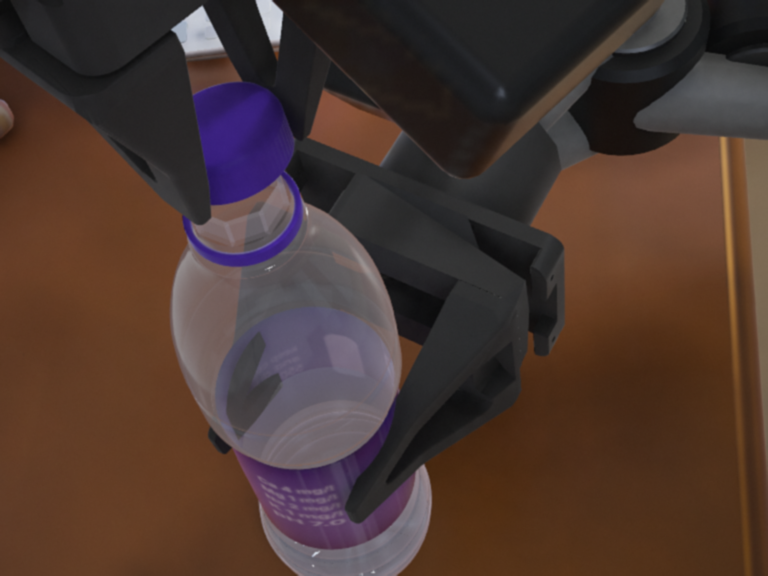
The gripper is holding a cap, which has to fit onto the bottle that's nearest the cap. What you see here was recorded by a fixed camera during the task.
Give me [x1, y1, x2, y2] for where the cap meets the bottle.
[140, 40, 360, 260]
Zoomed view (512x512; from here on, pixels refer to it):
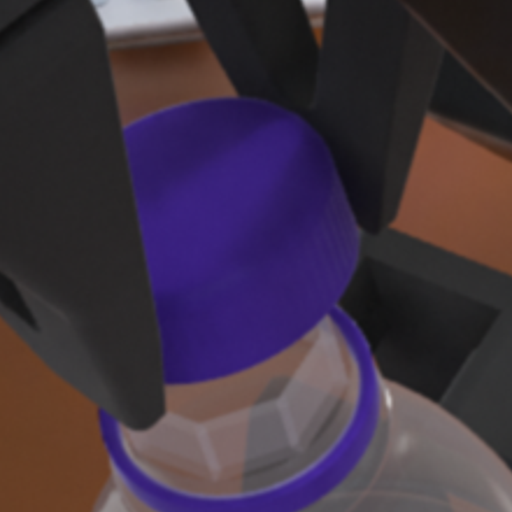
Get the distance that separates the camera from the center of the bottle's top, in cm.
28.1 cm
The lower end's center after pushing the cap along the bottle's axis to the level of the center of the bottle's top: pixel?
[232, 318]
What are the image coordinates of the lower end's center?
[218, 277]
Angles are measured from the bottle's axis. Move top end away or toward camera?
toward
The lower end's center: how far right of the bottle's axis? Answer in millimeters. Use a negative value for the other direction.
+2
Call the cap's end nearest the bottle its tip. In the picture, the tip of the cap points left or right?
right
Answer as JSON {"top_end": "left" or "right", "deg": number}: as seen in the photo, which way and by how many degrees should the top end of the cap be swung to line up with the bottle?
{"top_end": "right", "deg": 5}
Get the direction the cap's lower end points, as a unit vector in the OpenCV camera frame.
[0.25, 0.63, 0.73]
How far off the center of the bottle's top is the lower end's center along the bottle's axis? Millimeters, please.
7 mm
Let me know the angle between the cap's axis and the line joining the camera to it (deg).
51
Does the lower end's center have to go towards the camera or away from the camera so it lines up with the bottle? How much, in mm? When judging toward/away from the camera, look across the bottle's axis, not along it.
1 mm towards
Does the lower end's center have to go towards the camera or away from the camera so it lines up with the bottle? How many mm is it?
1 mm towards
